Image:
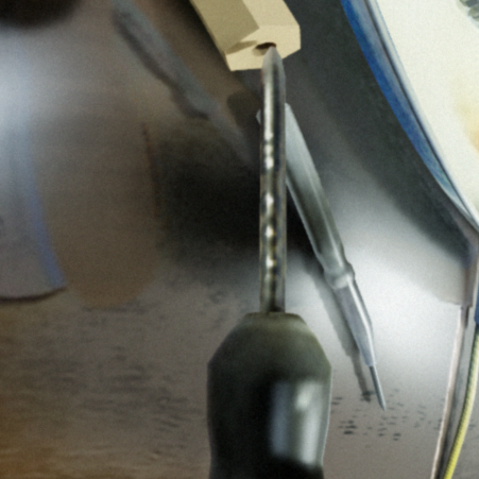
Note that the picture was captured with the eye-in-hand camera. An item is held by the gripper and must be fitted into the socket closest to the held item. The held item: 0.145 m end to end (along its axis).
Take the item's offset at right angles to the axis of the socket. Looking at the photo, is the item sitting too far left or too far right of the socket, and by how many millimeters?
Too far right, 1.5 mm

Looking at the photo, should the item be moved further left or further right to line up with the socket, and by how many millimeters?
Further left, 1.5 mm

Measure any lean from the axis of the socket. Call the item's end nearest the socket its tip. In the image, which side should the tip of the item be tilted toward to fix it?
Left

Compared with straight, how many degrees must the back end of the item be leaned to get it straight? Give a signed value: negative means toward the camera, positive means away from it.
+11.6°

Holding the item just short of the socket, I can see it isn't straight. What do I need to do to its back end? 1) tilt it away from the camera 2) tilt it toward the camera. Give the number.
1

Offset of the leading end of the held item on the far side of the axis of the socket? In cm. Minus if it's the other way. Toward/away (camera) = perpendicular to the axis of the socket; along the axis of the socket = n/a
-0.36

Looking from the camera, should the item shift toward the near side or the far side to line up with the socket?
Far side

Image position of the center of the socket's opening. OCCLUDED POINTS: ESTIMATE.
[263, 49]

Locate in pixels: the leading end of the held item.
[272, 48]

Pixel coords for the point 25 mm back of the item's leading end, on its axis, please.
[270, 156]

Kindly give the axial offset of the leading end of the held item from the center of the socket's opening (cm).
0.26 cm

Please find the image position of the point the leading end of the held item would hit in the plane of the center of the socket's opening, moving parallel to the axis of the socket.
[267, 38]
